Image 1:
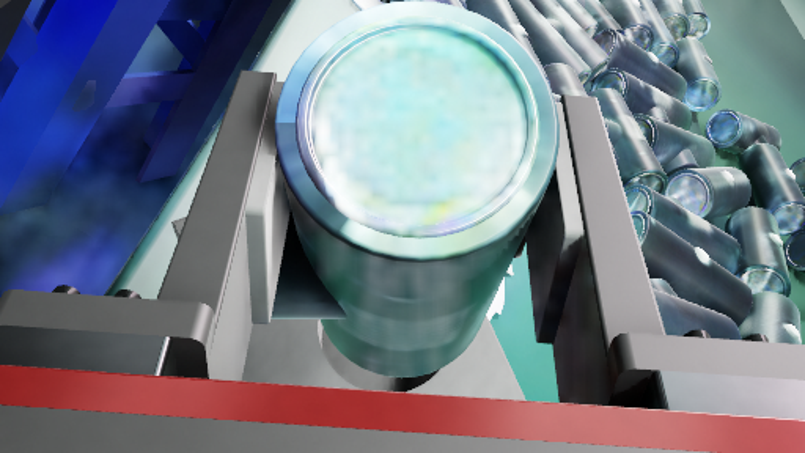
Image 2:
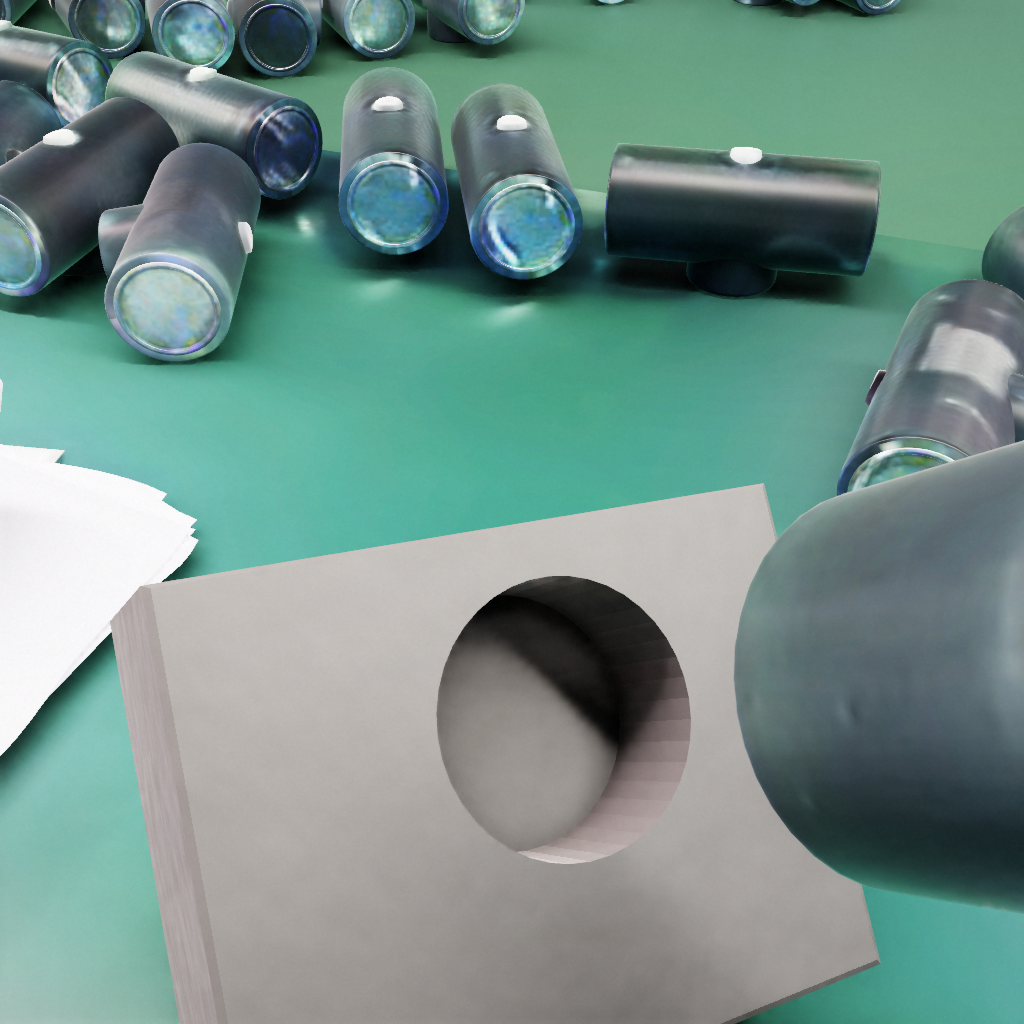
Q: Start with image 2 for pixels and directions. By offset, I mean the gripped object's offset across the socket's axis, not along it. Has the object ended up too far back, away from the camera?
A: Yes

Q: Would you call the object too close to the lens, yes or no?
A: No

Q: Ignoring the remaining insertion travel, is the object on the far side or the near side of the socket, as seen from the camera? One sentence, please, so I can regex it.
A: It is on the far side.
